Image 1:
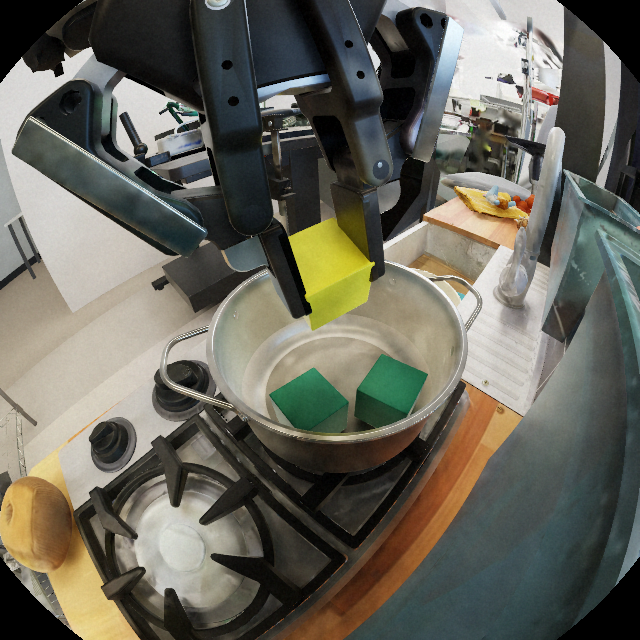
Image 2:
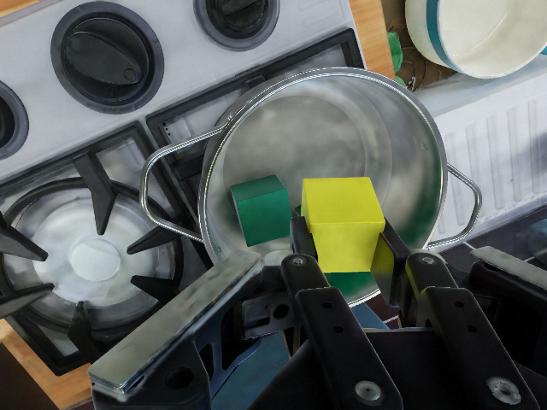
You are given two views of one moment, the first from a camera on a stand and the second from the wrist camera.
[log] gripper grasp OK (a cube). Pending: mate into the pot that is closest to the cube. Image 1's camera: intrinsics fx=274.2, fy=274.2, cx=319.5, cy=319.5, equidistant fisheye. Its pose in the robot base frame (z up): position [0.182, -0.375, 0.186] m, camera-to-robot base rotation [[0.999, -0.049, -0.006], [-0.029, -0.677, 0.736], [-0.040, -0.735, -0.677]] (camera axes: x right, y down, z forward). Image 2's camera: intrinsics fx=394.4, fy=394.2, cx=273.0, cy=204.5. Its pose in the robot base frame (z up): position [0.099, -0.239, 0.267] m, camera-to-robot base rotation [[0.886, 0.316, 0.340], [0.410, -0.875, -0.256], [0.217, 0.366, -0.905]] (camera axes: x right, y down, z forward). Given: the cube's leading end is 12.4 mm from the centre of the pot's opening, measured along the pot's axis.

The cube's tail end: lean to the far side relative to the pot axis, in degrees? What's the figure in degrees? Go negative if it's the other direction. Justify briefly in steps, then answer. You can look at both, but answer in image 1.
If it were straight, the cube would be seen about 53° from end-on
It's seen about 32° from end-on
Its tail end leans 53 - 32 = 21° to the near side, so its leading end points to the far side
Final answer: -21

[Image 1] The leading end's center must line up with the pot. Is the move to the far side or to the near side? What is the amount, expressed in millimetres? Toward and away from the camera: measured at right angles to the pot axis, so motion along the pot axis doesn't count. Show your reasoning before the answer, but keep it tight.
Image 1: leading end at [324, 292], pot at [336, 316]
Image 2: leading end at [333, 202], pot at [330, 203]
Let g be the gap along the axis, d the offset away from image 1's camera, and s the offset to the right in image 1
s ≈ -5.6 mm
In image 1 it looks 11.4 mm out along the axis: 0.74 g + 0.67 d + 0.02 s = 11.4
In image 2 it looks 1.2 mm across the axis (right is positive): 0.94 d + 0.34 s = 1.2
Solving: g = 12.6 mm, d = 3.3 mm
Final answer: near side, 3.3 mm
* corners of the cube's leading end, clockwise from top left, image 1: [282, 284], [334, 258], [367, 301], [312, 332]
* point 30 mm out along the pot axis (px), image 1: [336, 263]
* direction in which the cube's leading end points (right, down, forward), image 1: [0.05, 0.44, 0.90]
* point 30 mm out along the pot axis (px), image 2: [354, 229]
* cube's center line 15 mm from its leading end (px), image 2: [338, 225]
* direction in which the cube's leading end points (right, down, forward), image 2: [-0.03, -0.65, 0.76]
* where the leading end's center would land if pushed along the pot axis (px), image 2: [324, 193]
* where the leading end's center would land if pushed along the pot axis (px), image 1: [325, 312]
